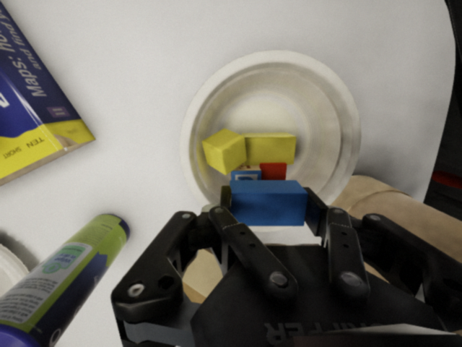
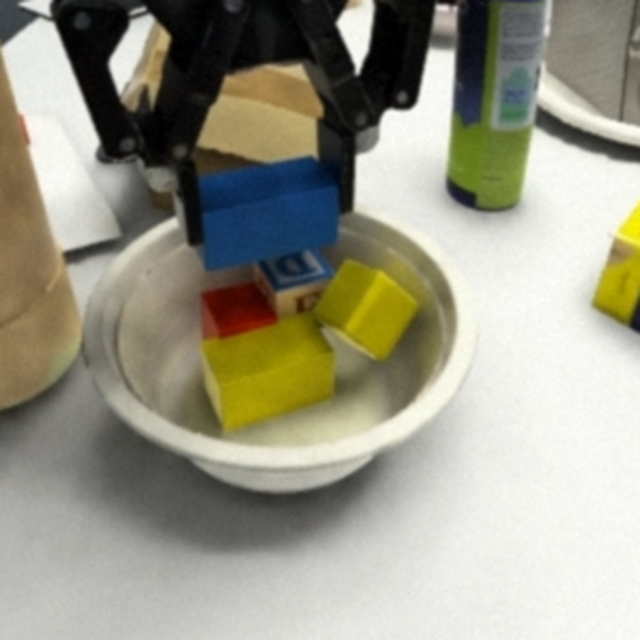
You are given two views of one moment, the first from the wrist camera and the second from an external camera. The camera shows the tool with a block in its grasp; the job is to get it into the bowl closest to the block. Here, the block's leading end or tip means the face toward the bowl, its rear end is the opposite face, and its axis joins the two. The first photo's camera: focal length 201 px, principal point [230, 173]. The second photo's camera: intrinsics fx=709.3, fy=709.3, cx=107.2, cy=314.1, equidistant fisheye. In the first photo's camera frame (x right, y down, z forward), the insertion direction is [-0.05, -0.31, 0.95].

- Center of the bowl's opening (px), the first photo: [271, 153]
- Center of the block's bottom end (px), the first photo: [262, 194]
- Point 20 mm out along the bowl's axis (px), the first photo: [277, 159]
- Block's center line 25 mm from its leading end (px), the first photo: [267, 208]
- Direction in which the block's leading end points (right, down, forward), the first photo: [0.00, -0.32, 0.95]
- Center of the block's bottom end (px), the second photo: [262, 240]
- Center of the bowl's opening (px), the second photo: [279, 301]
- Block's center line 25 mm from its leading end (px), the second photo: [261, 189]
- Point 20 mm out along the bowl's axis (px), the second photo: [277, 261]
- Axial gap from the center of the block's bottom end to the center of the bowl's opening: 3.1 mm
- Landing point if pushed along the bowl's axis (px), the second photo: [262, 245]
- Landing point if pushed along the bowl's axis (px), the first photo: [261, 193]
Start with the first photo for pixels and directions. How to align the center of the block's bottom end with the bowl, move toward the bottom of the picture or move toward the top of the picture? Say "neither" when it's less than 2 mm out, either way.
Up
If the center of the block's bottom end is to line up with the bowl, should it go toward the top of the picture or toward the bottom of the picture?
Up
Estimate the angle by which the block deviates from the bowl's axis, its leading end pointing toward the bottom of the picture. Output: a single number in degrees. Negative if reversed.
0
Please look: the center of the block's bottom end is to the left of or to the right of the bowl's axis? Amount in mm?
Left, 6.8 mm
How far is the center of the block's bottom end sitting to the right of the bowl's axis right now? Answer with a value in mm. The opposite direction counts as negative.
-6.8
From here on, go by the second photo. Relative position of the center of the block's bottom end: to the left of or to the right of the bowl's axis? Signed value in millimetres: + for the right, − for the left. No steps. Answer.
-5.6
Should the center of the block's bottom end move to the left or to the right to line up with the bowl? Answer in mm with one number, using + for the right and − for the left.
5.6
